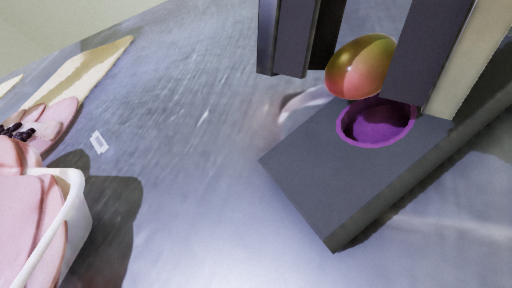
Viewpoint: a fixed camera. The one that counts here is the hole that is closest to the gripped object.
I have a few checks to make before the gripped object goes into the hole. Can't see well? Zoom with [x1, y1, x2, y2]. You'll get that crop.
[280, 0, 470, 190]
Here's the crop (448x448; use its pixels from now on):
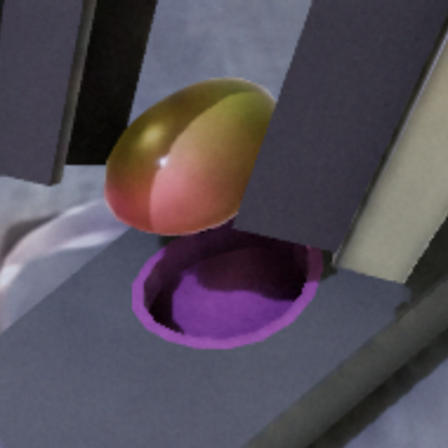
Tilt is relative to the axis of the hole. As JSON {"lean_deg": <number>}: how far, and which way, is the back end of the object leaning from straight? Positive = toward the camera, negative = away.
{"lean_deg": 4}
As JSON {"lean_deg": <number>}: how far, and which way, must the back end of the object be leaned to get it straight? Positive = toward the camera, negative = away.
{"lean_deg": -4}
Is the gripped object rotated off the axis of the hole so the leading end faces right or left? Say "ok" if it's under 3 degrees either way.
ok
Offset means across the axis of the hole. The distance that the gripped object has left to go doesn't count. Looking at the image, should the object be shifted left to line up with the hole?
No
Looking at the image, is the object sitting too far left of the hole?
Yes
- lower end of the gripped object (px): (193, 175)
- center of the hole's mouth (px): (223, 274)
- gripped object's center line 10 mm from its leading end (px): (183, 105)
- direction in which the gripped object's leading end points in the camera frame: [0.44, 0.50, 0.74]
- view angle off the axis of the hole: 40 degrees
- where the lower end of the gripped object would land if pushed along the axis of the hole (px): (205, 273)
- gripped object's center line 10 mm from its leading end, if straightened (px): (185, 101)
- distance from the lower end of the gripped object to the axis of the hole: 2.3 mm
